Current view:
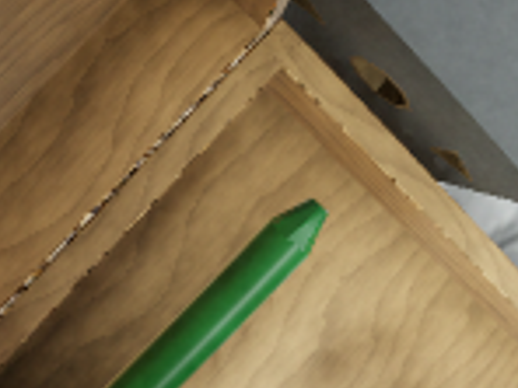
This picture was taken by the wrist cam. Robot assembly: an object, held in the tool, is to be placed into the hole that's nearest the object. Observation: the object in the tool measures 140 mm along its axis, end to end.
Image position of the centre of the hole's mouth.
[379, 83]
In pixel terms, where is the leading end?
[320, 204]
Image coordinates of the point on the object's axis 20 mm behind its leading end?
[240, 288]
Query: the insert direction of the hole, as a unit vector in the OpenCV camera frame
[0.66, -0.72, 0.20]
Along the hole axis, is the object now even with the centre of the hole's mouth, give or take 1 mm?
No
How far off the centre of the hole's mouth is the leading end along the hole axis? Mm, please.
22.5 mm
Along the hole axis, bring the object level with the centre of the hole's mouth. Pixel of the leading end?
[403, 109]
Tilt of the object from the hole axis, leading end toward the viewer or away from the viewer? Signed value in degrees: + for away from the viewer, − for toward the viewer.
-4.9
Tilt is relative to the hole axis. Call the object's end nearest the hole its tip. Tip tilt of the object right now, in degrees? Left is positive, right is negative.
-1.7°
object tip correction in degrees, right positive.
-1.7
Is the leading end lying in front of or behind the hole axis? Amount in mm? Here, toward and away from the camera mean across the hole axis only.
Can't tell exactly from this view: somewhere between 5.0 mm in front and 5.0 mm behind. A closer look or another angle would help.
